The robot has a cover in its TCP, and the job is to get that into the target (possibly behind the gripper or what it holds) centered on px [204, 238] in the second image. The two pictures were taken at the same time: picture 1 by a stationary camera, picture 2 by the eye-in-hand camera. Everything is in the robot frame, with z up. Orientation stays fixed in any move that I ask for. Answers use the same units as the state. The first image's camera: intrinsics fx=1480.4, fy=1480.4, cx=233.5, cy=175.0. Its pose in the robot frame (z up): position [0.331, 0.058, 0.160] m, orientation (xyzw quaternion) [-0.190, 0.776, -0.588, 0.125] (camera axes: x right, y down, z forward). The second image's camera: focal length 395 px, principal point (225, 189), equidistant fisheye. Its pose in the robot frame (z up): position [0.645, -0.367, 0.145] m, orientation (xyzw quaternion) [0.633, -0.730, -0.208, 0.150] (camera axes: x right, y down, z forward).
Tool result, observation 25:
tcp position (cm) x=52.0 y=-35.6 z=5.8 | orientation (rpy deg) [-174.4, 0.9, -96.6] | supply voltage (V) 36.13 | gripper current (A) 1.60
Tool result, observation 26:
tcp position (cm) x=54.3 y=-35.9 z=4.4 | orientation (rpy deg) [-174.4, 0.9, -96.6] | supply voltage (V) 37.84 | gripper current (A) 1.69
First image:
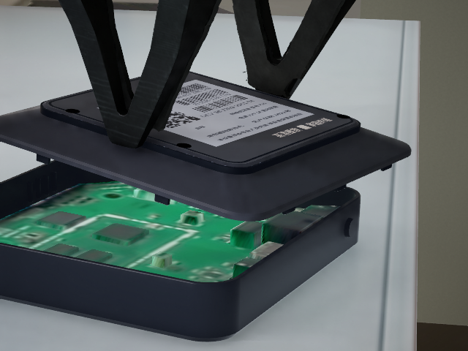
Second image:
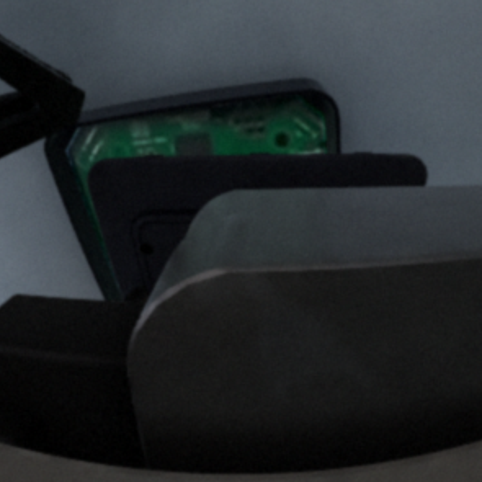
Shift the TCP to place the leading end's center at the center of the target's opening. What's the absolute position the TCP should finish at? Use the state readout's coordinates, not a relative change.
x=55.1 y=-33.9 z=2.8
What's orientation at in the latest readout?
[-174.4, 0.9, -96.6]
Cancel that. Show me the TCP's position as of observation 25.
x=52.0 y=-35.6 z=5.8
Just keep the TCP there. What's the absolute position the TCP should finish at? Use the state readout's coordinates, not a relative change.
x=54.3 y=-35.9 z=4.4
